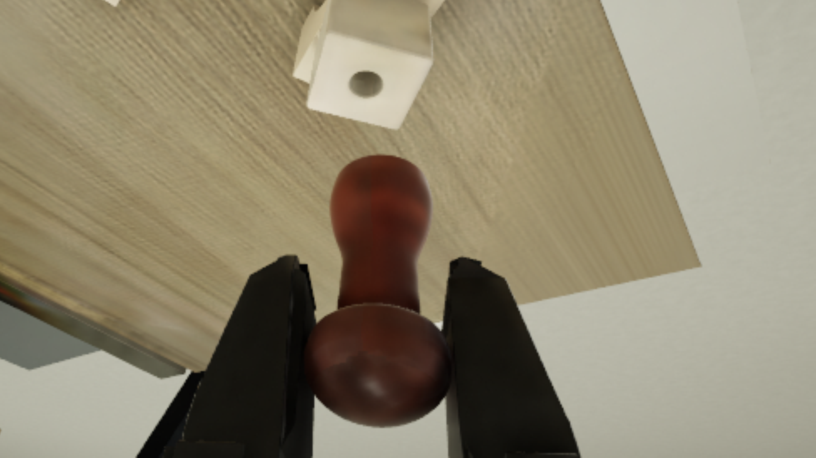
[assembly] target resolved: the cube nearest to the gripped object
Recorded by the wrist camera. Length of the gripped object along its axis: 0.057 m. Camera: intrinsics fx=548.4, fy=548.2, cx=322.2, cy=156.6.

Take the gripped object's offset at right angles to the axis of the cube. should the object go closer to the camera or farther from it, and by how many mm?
closer to the camera, 5 mm
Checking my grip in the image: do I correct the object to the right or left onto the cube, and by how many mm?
Left, 5 mm
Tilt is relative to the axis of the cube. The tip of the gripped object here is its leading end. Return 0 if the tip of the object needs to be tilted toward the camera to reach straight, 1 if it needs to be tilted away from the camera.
0
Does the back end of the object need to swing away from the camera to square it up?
Yes
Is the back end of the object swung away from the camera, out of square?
No
